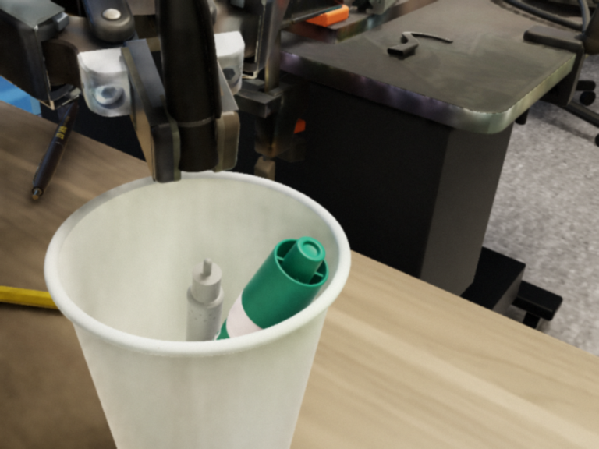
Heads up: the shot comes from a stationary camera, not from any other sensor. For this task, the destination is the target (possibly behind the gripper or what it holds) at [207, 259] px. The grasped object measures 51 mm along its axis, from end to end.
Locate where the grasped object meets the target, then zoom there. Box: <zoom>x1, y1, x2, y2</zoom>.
<zoom>30, 20, 330, 320</zoom>
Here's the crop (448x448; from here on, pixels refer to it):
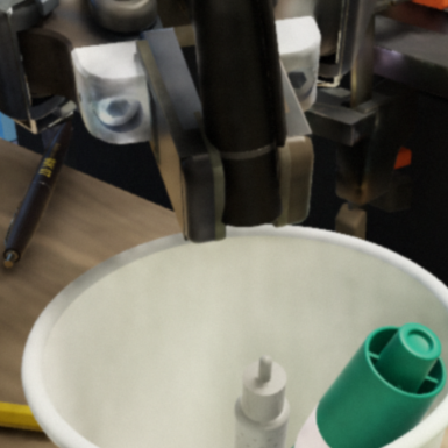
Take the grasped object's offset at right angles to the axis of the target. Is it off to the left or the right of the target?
left
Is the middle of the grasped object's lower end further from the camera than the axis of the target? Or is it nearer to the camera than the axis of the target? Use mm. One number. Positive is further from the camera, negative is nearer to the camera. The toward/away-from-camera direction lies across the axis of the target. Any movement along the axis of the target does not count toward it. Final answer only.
+0.6
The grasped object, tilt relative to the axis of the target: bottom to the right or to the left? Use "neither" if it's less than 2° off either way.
Right
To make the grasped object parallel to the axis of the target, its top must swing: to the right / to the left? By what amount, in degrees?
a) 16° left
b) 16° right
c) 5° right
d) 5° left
c
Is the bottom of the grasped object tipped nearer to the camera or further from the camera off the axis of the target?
Nearer
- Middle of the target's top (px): [266, 356]
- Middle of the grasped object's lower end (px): [249, 211]
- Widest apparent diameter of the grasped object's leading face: 68 px
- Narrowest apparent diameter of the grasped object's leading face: 30 px
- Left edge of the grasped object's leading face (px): [215, 214]
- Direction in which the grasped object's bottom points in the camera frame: [0.02, 0.84, 0.54]
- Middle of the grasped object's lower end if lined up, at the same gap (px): [263, 213]
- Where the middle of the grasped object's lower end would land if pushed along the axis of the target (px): [252, 355]
